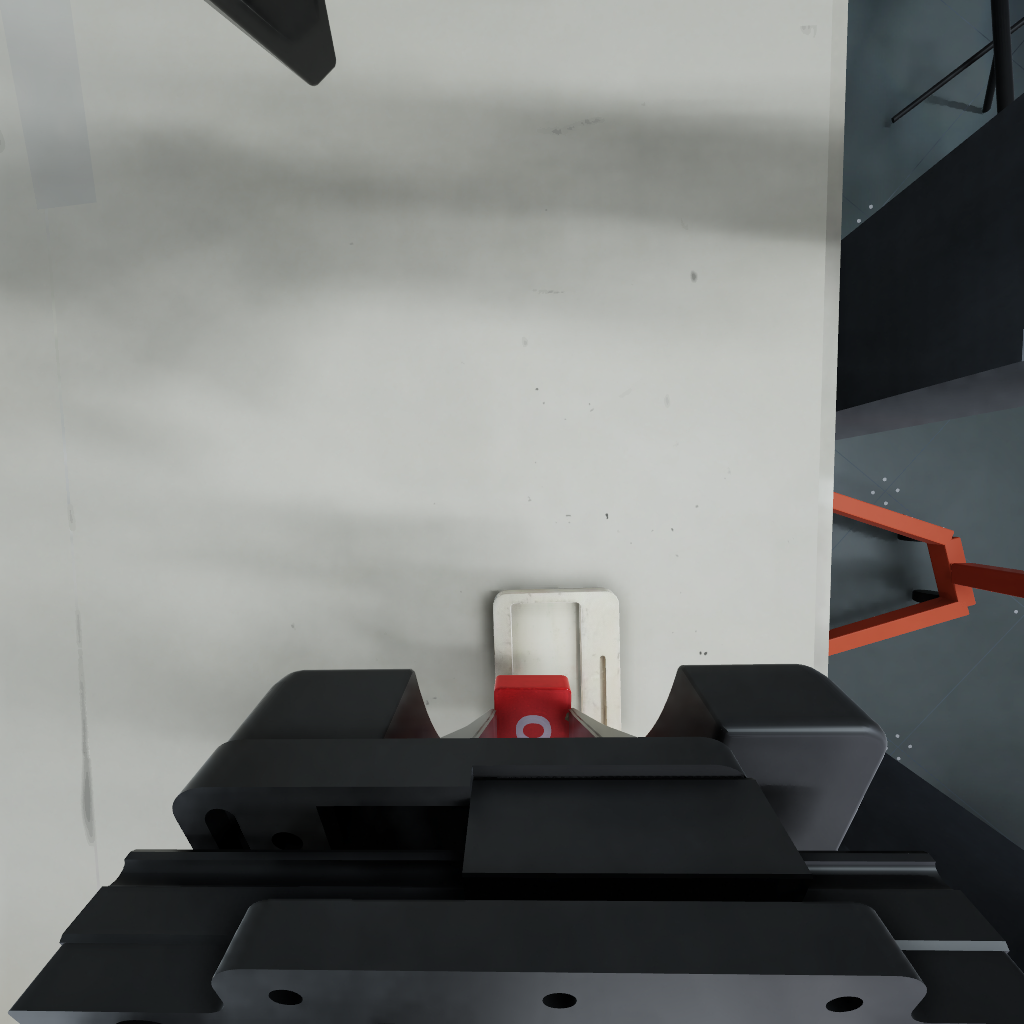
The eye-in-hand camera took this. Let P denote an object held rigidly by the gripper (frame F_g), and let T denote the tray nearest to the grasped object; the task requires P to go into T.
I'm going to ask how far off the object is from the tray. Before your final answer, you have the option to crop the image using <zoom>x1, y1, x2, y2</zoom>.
<zoom>370, 580, 650, 860</zoom>
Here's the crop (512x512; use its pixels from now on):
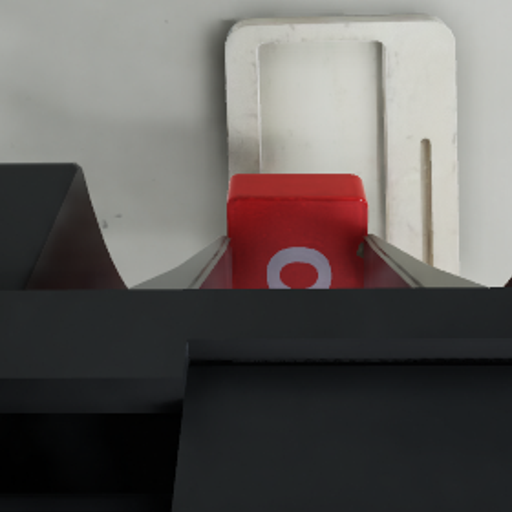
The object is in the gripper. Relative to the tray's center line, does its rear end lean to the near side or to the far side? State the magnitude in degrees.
4.4 deg to the far side
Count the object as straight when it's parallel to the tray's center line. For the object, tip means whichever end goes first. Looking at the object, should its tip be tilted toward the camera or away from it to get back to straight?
away
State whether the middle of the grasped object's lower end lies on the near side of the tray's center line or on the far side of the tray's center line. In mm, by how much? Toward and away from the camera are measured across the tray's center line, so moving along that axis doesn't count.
5.2 mm to the far side
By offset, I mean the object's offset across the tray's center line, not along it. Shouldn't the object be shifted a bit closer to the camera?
Yes
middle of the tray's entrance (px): (324, 168)
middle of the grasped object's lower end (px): (296, 235)
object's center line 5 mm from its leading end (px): (297, 250)
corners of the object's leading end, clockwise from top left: (229, 172), (363, 172), (362, 297), (231, 296)
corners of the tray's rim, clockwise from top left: (256, 42), (385, 40), (391, 293), (264, 293)
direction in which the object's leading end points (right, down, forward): [0.02, -0.12, 0.99]
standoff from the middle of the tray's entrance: 20.5 mm
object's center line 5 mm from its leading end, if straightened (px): (296, 248)
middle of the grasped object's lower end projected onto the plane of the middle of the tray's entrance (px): (294, 189)
